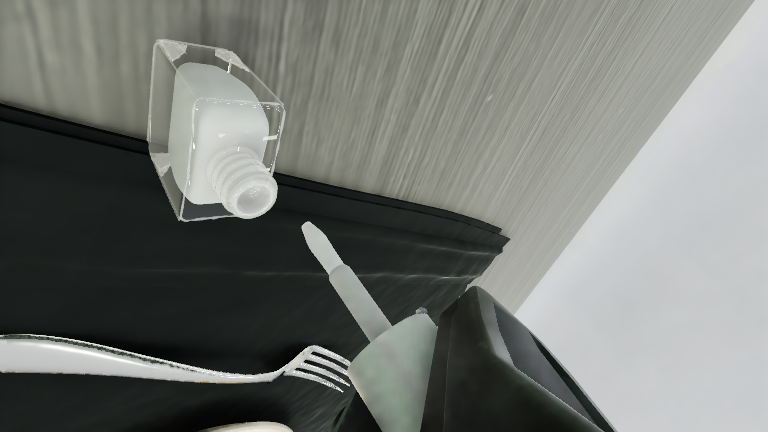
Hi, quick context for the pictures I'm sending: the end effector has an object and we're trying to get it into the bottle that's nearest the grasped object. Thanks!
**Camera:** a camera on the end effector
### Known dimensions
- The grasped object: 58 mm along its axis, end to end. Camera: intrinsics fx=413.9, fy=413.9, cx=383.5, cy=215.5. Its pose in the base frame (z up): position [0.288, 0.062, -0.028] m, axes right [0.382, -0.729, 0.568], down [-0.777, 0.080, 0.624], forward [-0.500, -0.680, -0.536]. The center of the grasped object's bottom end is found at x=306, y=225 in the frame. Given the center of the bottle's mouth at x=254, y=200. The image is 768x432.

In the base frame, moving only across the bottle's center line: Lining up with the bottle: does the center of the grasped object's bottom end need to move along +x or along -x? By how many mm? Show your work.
Move right ≈ -5.4 mm, along [0.64, -0.77, 0.00]
Move to the far side ≈ 1.7 mm, along [-0.77, -0.64, 0.00]
x: -5.4 × 0.64 + 1.7 × -0.77 = -4.8 mm
Answer: 4.8 mm -x
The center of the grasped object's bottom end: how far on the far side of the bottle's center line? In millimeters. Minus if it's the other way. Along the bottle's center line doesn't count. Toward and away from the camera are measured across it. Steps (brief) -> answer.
Leading end at x=306, y=225, bottle at x=254, y=200
Gap along the axis ≈ 14.5 mm
Pushed straight in, it lands at x=273, y=181
Its miss has a component of 5.8 px to the near side
Scale that way ≈ 3.45 px/mm
Offset = 5.8 / 3.45 = 1.7 mm
Answer: -1.7
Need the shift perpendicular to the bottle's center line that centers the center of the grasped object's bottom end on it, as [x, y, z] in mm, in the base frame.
[-4.8, 3.1, 0.0]
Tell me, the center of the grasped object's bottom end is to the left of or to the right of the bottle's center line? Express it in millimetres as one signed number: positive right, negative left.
5.4
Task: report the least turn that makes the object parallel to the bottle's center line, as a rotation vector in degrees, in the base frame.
[-3, 6, 0]
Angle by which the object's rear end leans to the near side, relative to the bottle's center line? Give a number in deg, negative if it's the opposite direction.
-6
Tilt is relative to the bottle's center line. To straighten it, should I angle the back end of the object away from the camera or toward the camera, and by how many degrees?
Toward the camera, 6 degrees
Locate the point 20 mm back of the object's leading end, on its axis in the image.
x=363, y=309
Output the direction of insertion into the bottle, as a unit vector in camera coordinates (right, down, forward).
[-0.57, -0.62, 0.54]
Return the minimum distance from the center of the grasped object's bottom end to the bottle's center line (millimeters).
5.7
